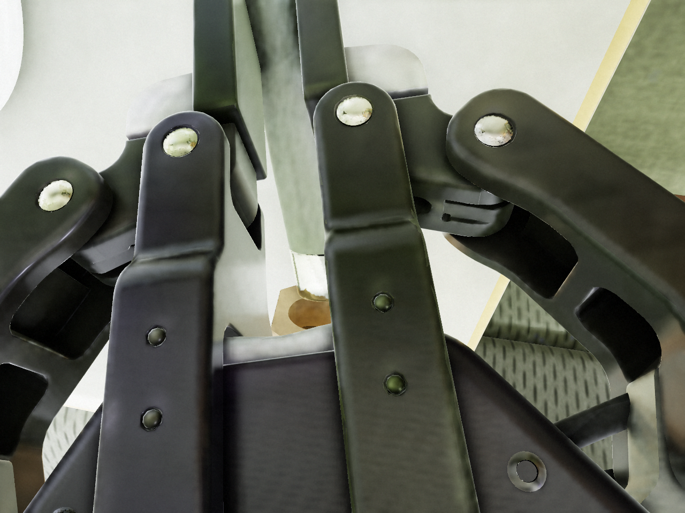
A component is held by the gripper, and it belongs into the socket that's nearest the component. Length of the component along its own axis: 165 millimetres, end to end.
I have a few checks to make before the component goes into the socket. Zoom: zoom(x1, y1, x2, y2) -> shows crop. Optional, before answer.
zoom(190, 60, 500, 370)
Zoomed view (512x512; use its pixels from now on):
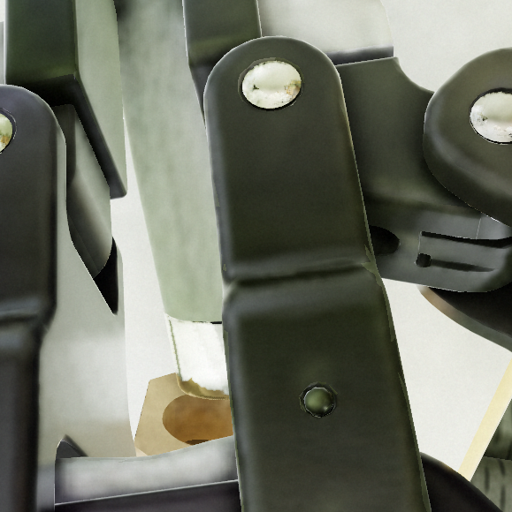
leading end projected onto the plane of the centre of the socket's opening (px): [224, 401]
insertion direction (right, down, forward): [-0.05, 0.66, 0.75]
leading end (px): [225, 386]
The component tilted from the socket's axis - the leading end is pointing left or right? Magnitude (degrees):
right, 10°
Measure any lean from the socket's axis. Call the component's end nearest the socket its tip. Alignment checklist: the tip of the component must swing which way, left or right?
left
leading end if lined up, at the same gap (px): [212, 405]
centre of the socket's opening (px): [211, 420]
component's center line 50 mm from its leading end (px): [176, 107]
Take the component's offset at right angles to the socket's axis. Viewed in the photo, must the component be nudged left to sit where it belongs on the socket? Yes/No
Yes
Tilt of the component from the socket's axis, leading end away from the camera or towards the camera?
towards
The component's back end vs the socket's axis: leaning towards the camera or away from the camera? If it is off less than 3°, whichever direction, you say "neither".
away
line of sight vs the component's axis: 52°
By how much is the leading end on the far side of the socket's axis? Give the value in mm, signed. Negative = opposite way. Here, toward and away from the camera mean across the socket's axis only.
4
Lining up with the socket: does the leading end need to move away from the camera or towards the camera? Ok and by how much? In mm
towards, 4 mm
